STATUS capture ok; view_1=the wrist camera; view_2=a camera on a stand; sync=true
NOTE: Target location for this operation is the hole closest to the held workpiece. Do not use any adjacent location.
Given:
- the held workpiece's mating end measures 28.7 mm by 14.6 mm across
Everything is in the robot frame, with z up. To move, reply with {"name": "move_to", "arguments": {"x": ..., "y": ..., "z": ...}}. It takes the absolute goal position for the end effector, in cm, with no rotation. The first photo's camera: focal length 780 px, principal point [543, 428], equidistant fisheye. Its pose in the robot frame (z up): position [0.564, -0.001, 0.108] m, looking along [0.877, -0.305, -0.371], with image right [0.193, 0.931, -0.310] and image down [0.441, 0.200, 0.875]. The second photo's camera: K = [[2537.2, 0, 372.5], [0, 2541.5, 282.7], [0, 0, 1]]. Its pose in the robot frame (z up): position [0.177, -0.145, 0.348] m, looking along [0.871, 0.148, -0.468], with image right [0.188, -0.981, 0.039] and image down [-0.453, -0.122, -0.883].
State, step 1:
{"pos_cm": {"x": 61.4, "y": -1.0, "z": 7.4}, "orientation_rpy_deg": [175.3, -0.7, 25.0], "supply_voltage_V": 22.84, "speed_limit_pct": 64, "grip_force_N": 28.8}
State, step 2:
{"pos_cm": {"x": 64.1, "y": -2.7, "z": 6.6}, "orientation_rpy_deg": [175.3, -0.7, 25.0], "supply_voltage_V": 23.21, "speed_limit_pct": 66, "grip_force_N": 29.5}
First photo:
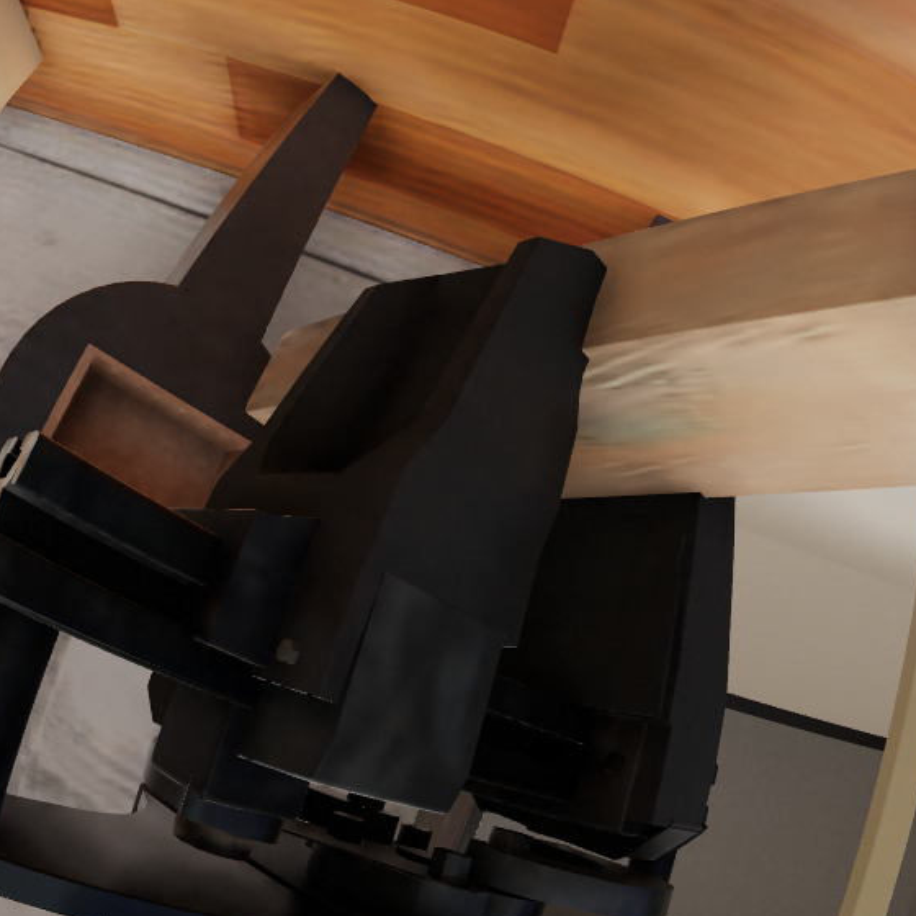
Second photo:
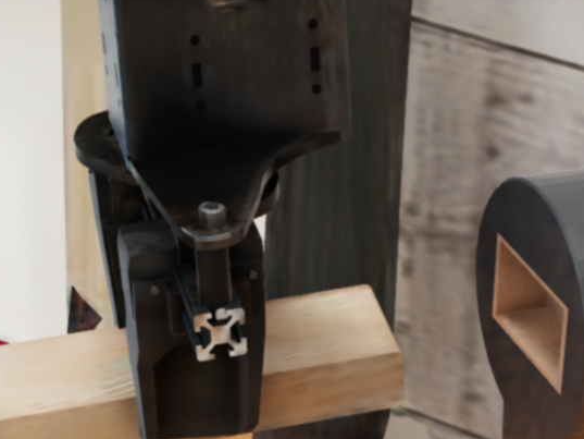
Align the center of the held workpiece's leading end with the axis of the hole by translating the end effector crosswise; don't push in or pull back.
{"name": "move_to", "arguments": {"x": 62.6, "y": -3.7, "z": 7.9}}

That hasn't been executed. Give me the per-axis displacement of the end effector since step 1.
{"x": 2.7, "y": -1.7, "z": -0.8}

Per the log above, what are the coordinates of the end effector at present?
{"x": 64.1, "y": -2.7, "z": 6.6}

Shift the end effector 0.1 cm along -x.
{"name": "move_to", "arguments": {"x": 64.0, "y": -2.7, "z": 6.6}}

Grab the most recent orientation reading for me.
[175.3, -0.7, 25.0]
